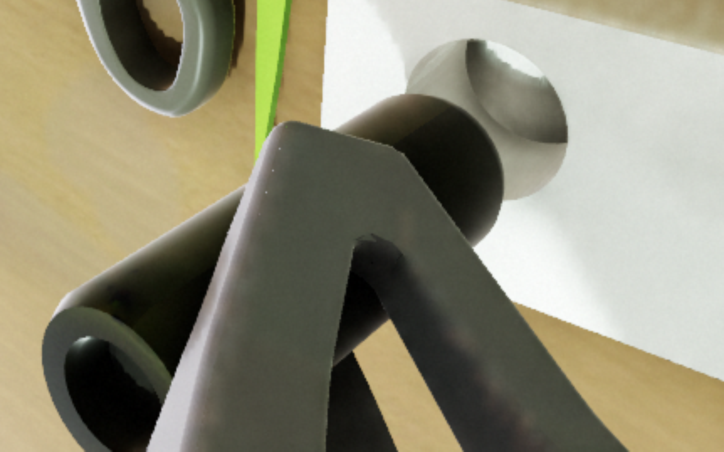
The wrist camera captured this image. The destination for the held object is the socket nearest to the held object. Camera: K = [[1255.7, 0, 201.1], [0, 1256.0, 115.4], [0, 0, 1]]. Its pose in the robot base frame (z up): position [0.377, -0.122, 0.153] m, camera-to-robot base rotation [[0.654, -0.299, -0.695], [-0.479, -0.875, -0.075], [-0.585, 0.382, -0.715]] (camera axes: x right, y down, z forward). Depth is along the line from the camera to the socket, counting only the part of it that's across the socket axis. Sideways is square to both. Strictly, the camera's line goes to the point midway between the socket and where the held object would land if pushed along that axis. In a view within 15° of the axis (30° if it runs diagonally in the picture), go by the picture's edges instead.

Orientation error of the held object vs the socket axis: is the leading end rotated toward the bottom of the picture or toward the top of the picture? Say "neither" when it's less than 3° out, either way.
Down
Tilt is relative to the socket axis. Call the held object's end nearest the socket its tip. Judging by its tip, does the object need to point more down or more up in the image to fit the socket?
up
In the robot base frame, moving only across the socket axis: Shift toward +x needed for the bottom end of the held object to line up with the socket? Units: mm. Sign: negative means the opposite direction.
2
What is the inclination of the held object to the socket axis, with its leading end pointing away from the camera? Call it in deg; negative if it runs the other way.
-1
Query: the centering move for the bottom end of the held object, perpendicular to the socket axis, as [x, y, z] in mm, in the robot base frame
[1.5, 0.6, 0.0]
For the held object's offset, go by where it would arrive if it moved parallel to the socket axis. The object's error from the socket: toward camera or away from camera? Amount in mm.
Away from camera, 2 mm.
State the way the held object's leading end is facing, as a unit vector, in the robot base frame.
[0.04, -0.06, -1.00]
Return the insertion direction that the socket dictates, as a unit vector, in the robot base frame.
[0.00, 0.00, -1.00]
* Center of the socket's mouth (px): (482, 121)
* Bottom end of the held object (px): (433, 167)
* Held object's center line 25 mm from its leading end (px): (309, 257)
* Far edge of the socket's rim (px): (430, 168)
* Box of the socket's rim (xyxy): [403, 39, 568, 200]
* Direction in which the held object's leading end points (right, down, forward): [0.64, -0.34, 0.69]
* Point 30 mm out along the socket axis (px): (361, 231)
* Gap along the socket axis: 11 mm
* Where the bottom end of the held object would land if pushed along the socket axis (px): (475, 129)
